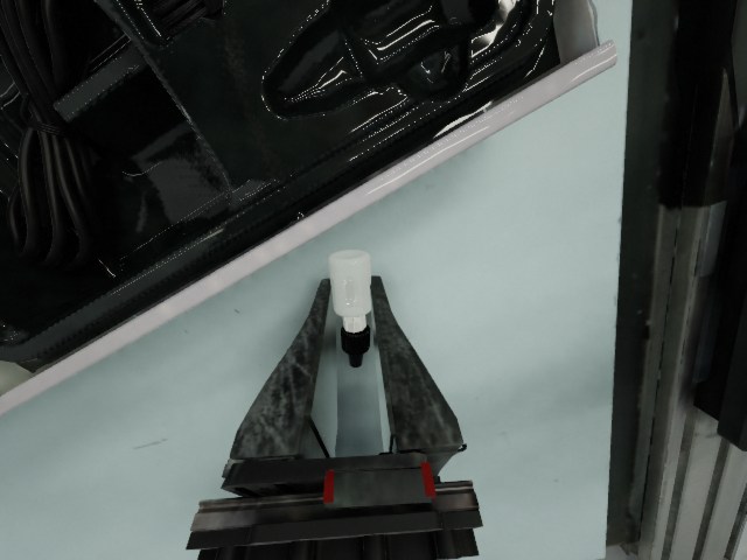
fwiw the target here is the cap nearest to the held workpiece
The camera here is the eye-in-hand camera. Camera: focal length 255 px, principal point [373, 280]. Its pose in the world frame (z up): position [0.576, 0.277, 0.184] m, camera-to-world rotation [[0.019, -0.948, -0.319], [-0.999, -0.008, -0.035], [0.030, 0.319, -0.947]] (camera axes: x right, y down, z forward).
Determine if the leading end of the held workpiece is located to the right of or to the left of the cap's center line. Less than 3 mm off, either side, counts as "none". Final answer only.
none
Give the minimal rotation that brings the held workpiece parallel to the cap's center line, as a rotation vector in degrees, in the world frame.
[0, 3, -4]
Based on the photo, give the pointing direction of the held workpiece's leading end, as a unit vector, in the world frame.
[-1.00, -0.07, -0.05]
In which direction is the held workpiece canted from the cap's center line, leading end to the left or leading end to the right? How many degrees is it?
right, 4°
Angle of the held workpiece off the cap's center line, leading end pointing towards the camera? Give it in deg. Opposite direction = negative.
-3
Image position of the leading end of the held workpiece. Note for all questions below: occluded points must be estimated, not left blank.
[354, 326]
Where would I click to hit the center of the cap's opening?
[355, 328]
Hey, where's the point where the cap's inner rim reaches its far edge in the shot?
[355, 322]
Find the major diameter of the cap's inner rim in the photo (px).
25 px
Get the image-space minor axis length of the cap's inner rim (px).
12 px
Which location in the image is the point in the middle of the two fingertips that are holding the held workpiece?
[353, 296]
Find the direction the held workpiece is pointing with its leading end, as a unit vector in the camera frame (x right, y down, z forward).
[0.05, 0.93, 0.37]
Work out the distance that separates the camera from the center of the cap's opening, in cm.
14.2 cm
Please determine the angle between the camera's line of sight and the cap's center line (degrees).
61°
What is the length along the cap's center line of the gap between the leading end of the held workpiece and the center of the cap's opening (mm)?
1 mm
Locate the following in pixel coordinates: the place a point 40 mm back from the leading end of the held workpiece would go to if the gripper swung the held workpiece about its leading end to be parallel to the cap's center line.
[354, 254]
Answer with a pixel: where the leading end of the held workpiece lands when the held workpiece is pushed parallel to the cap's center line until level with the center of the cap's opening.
[354, 328]
